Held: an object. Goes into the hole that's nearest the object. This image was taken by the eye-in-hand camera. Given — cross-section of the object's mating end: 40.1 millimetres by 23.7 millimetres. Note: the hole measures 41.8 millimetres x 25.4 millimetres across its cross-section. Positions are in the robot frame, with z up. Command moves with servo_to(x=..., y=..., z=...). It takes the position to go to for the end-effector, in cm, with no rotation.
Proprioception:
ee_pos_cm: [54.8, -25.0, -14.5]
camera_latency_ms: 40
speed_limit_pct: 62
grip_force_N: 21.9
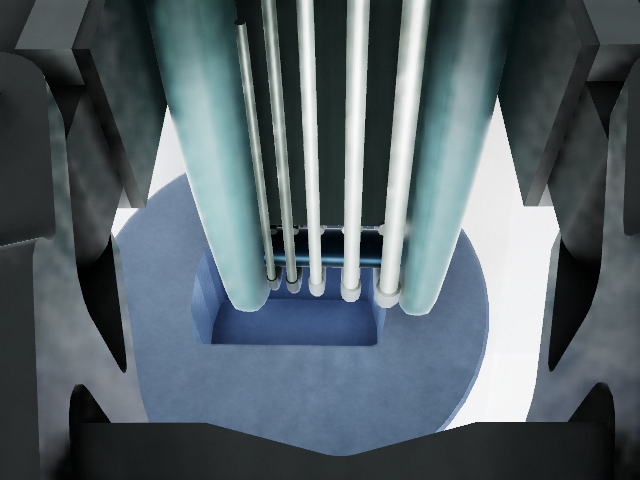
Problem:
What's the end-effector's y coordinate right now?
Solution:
-25.0
